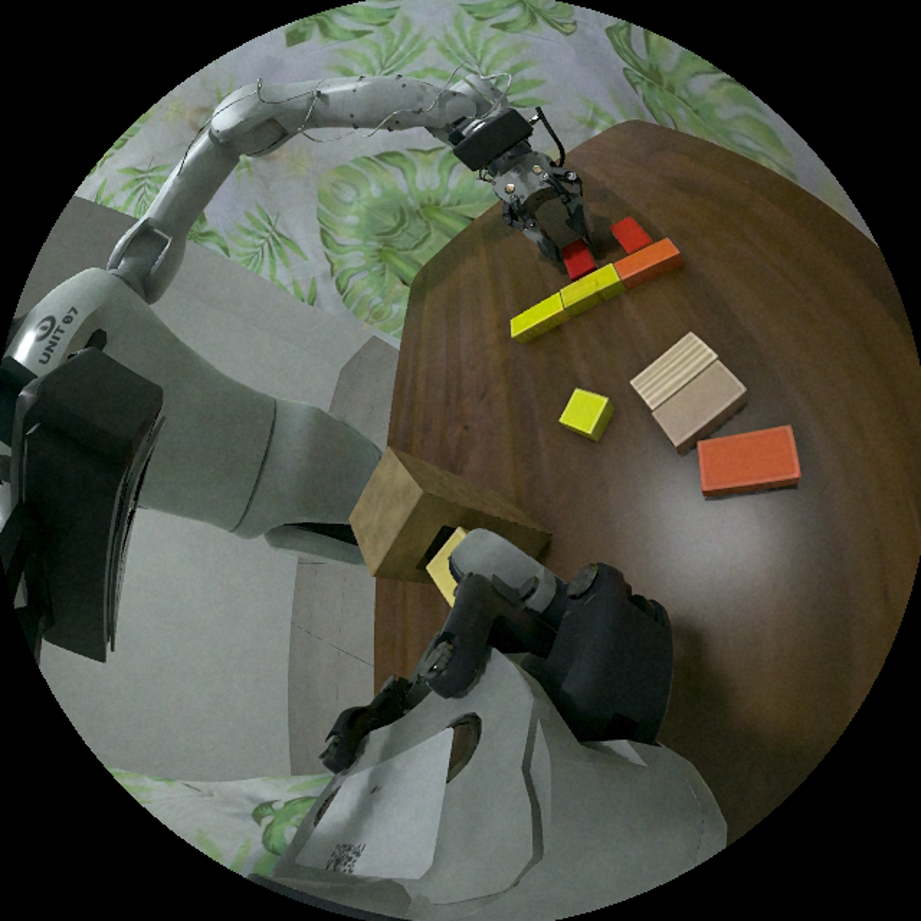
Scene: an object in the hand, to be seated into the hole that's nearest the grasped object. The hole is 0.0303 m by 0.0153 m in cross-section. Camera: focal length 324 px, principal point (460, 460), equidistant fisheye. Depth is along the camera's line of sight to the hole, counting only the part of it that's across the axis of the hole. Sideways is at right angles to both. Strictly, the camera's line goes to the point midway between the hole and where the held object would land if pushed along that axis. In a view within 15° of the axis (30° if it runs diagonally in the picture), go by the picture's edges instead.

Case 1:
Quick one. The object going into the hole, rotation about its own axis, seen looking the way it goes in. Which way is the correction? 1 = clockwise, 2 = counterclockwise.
2
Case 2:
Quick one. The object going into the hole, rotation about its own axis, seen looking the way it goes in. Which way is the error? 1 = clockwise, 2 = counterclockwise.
1
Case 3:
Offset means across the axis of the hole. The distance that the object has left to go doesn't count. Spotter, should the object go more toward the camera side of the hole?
Yes
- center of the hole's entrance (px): (439, 550)
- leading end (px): (450, 550)
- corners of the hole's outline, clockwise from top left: (443, 524), (464, 530), (436, 572), (414, 568)
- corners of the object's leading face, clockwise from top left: (458, 525), (475, 533), (443, 573), (424, 567)
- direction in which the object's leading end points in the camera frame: [-0.47, -0.40, 0.78]
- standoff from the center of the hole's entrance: 3.0 mm
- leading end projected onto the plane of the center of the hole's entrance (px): (448, 547)
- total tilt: 2°
